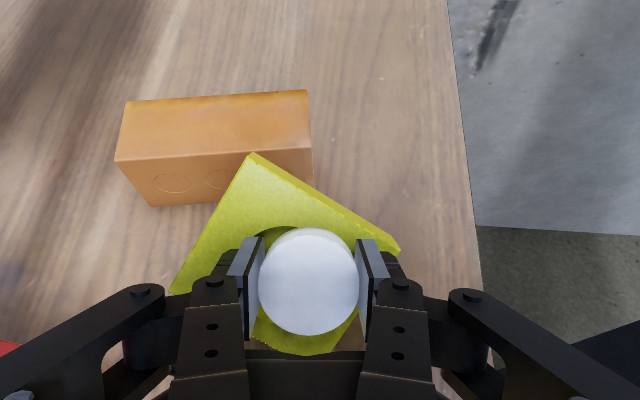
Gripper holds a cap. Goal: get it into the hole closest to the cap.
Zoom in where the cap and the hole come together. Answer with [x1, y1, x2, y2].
[180, 110, 430, 360]
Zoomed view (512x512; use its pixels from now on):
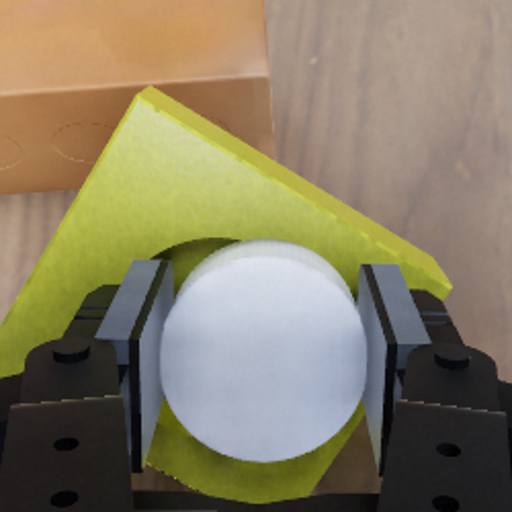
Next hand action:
Tilt the cap's tail end 5.9° away from the camera, pivoting on its leading end. Shift the cap 9 mm left and 4 mm away from the camera. Then push it straight in.
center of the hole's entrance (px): (216, 341)
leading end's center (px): (264, 331)
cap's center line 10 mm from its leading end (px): (264, 347)
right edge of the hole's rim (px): (323, 346)
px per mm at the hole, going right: 5.0
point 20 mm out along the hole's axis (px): (211, 385)
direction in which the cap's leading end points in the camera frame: [-0.02, -0.11, 0.99]
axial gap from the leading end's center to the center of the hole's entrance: 4 mm
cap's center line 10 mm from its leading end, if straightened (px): (264, 352)
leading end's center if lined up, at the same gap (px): (215, 349)
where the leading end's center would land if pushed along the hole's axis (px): (264, 323)
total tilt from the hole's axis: 6.0°
